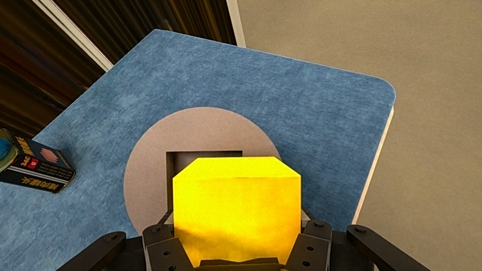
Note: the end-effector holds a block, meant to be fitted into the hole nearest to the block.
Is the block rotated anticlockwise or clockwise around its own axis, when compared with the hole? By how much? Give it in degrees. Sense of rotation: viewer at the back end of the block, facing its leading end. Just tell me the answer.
0°
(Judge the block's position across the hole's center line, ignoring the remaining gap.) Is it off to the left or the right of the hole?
right
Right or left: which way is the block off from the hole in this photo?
It's off to the right.
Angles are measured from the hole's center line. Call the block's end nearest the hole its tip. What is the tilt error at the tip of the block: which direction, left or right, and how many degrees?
Left, 2°
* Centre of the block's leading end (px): (236, 195)
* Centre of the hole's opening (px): (205, 188)
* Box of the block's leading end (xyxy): [197, 156, 274, 233]
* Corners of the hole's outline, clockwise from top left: (165, 151), (242, 150), (243, 225), (167, 227)
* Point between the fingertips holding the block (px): (237, 211)
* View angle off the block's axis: 20°
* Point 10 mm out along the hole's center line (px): (202, 192)
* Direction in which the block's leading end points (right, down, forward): [-0.03, -0.04, 1.00]
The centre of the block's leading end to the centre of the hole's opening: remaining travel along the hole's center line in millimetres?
Hard to tell from this far: about 0 to 19 mm. A closer look would help.
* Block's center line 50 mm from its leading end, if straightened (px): (235, 221)
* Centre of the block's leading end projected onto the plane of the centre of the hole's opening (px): (236, 194)
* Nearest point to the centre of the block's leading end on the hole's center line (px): (204, 189)
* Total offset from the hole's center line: 29.6 mm
